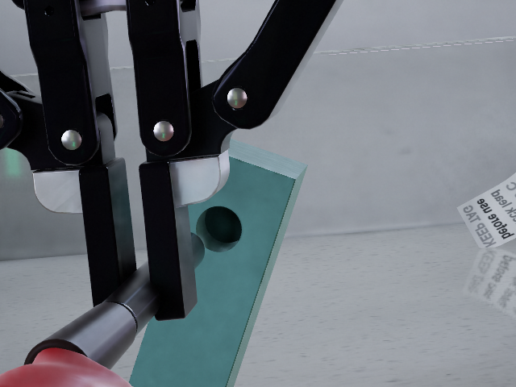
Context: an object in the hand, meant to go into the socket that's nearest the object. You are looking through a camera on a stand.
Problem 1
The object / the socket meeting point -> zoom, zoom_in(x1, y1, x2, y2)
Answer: zoom_in(150, 170, 290, 310)
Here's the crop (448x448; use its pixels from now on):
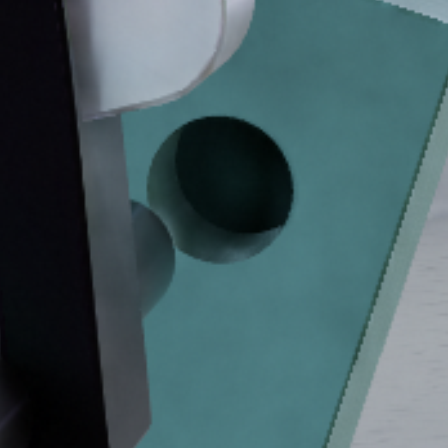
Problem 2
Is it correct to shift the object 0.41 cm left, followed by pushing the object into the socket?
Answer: Not yet. That move goes the wrong way. Shift the object 0.41 cm right. Then slide it straight in.
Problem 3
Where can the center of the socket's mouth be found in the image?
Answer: (219, 189)
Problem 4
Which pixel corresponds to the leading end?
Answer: (117, 254)
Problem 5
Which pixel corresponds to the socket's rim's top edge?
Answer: (219, 115)
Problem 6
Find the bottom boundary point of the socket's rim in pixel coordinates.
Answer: (220, 263)
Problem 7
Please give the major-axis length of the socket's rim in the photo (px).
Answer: 149
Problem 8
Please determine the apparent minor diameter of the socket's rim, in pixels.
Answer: 144
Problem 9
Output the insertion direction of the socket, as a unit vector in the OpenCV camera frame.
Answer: [0.13, -0.14, 0.98]
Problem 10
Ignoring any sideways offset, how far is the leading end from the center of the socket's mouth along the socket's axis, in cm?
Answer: Can't tell exactly from nearly end-on: about 0.40 to 5.80 cm. A look from the side would settle it.
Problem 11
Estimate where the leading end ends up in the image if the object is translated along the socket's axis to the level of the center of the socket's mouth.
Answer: (175, 196)
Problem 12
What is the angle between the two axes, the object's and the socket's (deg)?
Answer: 0.5
